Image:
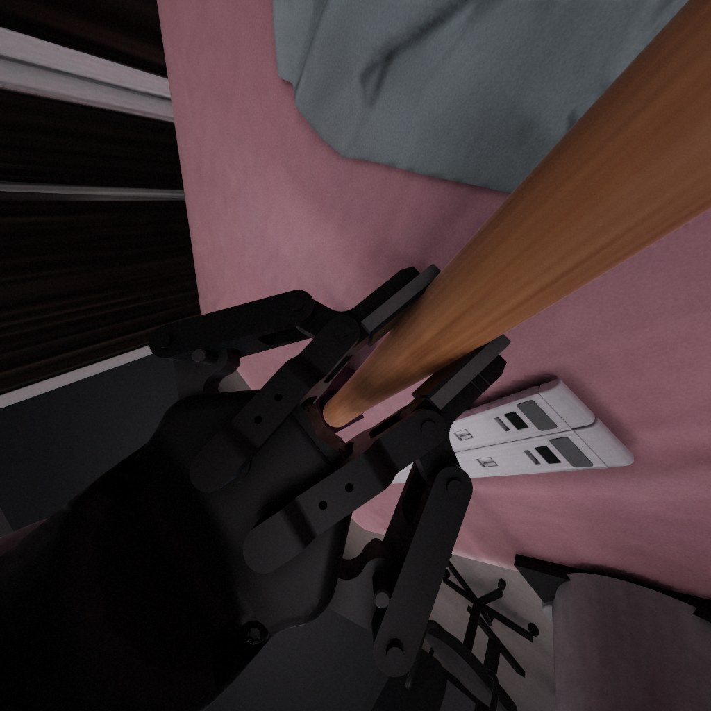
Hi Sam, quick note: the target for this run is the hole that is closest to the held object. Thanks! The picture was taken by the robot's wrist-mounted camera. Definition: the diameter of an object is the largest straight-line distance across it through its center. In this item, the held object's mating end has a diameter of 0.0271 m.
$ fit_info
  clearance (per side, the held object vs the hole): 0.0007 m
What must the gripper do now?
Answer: Swing the held object's rear end 5° left and 5° down in the image, pivoting on its leading end. Shift the held object 2.0 mm left and 9.4 mm up in the image. Then slide it straight in.

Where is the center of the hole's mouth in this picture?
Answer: [333, 404]

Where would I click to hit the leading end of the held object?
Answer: [336, 413]

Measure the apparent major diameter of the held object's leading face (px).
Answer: 28

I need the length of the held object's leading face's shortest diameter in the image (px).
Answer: 26

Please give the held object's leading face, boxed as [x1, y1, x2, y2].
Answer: [322, 399, 349, 427]

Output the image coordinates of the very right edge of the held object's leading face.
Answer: [349, 414]

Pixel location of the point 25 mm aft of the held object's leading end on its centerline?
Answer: [344, 406]

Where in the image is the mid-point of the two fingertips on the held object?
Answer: [448, 319]

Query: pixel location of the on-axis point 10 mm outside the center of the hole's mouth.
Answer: [335, 402]

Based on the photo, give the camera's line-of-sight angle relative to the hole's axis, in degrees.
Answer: 15

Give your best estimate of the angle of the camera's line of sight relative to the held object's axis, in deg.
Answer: 21

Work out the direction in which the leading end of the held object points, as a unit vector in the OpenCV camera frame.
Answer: [-0.36, 0.45, 0.82]

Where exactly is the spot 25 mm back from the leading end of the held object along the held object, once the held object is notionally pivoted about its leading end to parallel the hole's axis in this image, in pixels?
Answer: [342, 408]

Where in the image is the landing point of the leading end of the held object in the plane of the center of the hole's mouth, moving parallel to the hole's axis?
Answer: [335, 413]
